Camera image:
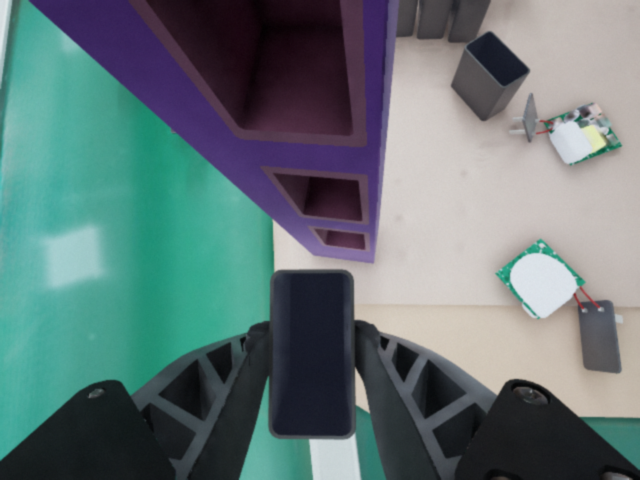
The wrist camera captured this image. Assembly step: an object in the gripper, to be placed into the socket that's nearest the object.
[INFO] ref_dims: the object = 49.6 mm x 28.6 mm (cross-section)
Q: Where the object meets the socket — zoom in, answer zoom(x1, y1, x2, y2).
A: zoom(110, 80, 470, 440)
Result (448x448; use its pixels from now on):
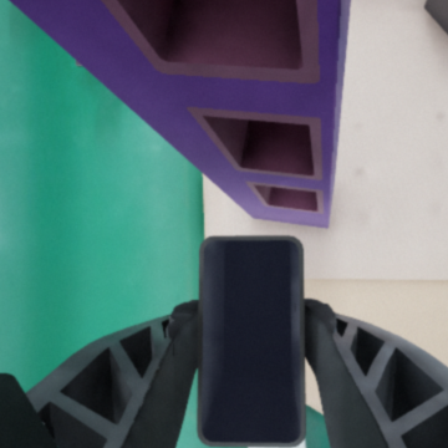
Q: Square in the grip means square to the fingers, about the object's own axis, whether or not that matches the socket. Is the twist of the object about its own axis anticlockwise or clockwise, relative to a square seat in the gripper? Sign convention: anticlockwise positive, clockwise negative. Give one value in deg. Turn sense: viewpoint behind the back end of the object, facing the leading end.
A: 1
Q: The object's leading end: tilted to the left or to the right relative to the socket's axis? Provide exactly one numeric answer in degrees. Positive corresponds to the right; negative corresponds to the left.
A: -9
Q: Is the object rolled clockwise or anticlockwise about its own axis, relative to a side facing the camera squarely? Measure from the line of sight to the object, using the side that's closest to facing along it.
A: Anticlockwise
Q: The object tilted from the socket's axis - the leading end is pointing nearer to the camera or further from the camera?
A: Nearer
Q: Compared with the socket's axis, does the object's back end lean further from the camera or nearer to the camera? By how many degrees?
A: Further, 5 deg
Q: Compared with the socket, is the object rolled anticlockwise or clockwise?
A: Clockwise
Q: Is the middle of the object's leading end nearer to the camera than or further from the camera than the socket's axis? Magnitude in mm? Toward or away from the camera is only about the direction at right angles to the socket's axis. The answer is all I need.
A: Further, 3 mm
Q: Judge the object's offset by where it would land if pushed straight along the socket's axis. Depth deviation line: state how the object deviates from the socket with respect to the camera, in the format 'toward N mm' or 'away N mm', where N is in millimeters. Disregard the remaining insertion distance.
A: away 3 mm
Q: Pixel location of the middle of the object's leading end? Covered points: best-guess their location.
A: (254, 236)
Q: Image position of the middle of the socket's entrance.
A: (267, 150)
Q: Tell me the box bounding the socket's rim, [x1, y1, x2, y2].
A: [202, 115, 314, 176]
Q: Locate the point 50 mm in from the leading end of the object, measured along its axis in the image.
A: (255, 390)
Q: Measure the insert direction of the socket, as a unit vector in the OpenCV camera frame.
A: [0.16, -0.97, 0.19]
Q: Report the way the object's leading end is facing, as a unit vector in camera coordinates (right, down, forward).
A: [0.00, -0.99, 0.10]
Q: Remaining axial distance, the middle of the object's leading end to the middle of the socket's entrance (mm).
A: 29 mm
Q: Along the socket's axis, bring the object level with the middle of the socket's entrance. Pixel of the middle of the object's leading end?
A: (268, 154)
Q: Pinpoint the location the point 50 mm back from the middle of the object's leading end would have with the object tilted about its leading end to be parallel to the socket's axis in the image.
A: (229, 393)
